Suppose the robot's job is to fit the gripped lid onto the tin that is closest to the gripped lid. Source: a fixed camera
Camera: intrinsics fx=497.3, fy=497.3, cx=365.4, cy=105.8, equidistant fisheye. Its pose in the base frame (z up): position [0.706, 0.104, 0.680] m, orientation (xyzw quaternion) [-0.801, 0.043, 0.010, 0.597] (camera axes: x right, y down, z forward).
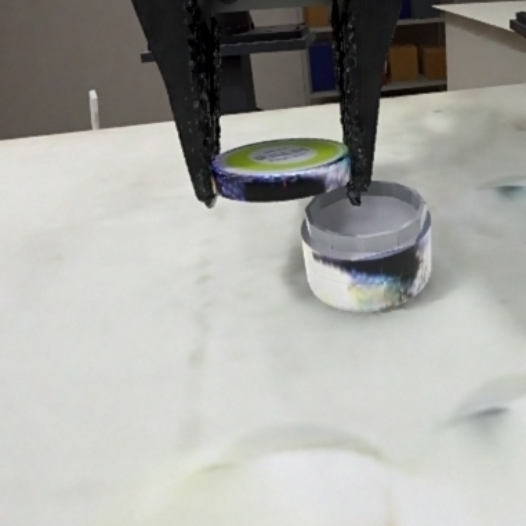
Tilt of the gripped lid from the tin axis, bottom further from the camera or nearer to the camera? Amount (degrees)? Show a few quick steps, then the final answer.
Bottom at (283, 177)
10 mm back along its center line: (279, 143)
If it were straight, that would be at (278, 144)
The difference has a component of 1.5 px further from the camera
At about 1.27 px/mm, that's 1.5 / 1.27 = 1.2 mm
Its rear end leans asin(1.2 / 10) = 7° that way, so its bottom points nearer to the camera
So: 7° nearer

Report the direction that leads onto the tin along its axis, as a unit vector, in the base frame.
[0.00, 0.00, -1.00]

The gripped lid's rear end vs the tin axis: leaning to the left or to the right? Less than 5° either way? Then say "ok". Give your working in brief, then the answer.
Bottom at (283, 177)
10 mm back along its center line: (279, 143)
If it were straight, that would be at (278, 144)
The difference has a component of 1.0 px to the right
At about 3.58 px/mm, that's 1.0 / 3.58 = 0.3 mm
Its rear end leans asin(0.3 / 10) = 2° that way, so its bottom points to the left
So: ok

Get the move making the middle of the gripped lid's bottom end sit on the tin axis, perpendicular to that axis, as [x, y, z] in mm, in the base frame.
[22.5, 1.0, 0.0]

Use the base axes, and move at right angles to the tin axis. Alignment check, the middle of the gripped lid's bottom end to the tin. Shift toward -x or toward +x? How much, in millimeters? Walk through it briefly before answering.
Move to the right ≈ 22.5 mm, along [1.00, 0.07, 0.00]
Move further from the camera ≈ -0.6 mm, along [-0.07, 1.00, 0.00]
x: 22.5 × 1.0 + -0.6 × -0.07 = 22.5 mm
So: 22.5 mm +x

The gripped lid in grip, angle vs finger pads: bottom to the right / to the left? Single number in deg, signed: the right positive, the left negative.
0
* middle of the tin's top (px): (365, 205)
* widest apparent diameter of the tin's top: 119 px
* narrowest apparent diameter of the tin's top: 56 px
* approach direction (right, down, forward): [0.07, 0.96, 0.29]
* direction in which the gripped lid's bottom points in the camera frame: [0.06, 0.98, 0.17]
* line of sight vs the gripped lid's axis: 73°
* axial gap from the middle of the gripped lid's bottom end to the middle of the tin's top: 11.4 mm
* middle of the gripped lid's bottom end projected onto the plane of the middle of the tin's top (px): (288, 213)
